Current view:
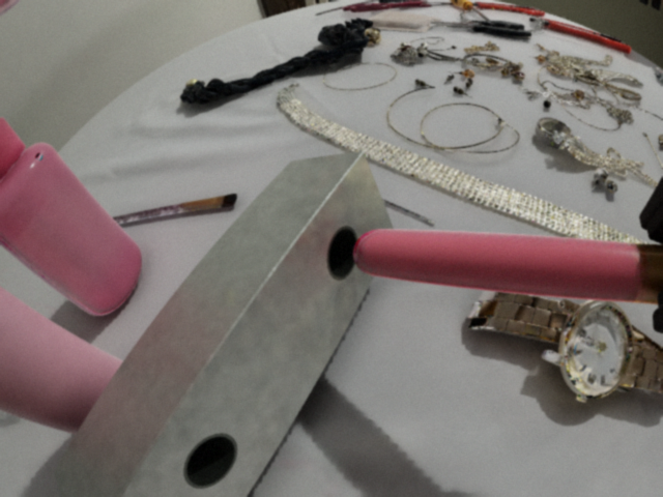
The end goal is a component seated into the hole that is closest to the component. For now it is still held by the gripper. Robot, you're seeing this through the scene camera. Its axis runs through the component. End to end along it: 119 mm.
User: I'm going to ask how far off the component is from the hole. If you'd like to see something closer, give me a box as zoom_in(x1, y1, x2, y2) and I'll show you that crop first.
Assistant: zoom_in(280, 140, 560, 420)
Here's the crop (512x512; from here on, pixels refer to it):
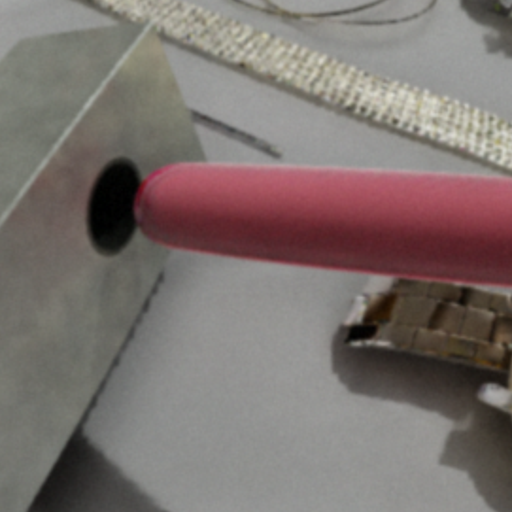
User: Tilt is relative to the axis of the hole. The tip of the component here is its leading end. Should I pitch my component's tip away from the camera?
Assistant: No.
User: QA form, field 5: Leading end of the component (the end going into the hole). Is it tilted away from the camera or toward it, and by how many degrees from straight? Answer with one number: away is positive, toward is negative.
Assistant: 2°
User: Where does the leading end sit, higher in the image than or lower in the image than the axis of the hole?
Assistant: Higher
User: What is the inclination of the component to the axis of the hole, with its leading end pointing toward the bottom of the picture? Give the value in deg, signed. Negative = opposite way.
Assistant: +1
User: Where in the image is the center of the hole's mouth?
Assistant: x=116, y=206
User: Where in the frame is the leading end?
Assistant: x=140, y=202
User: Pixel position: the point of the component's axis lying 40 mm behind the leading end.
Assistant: x=410, y=224
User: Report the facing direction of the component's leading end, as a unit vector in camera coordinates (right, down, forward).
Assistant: [-0.77, -0.06, 0.63]
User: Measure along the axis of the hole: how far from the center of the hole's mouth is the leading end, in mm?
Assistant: 2.7 mm
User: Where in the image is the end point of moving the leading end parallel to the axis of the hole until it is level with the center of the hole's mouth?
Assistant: x=125, y=201
